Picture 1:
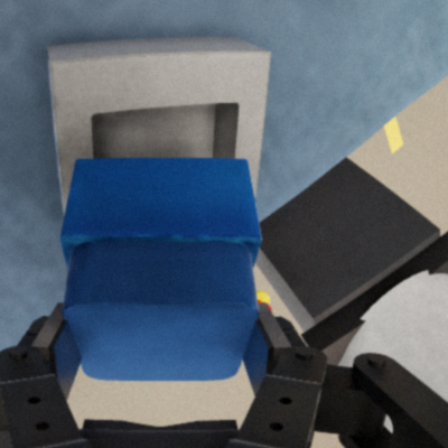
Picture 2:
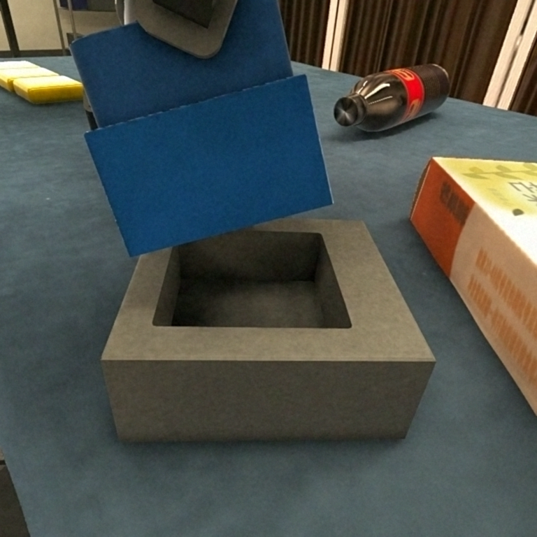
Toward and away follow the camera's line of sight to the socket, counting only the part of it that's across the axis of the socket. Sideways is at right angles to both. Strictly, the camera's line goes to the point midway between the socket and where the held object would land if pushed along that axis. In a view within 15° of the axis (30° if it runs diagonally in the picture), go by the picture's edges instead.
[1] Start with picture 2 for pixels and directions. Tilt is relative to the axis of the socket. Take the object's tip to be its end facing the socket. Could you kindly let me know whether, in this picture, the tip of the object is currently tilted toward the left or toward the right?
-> The tip is tilted toward the right.

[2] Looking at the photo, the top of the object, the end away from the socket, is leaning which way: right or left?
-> left

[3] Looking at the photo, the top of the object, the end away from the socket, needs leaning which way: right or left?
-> right

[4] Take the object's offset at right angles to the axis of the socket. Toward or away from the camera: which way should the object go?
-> Toward the camera

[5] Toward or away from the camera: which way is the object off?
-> Away from the camera

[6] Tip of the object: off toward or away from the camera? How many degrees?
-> Toward, 15°

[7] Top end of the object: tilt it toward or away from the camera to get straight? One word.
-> toward

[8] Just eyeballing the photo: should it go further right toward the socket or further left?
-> It should go further right.

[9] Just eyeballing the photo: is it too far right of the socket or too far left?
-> It's too far left.

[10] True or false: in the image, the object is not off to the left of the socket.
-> False
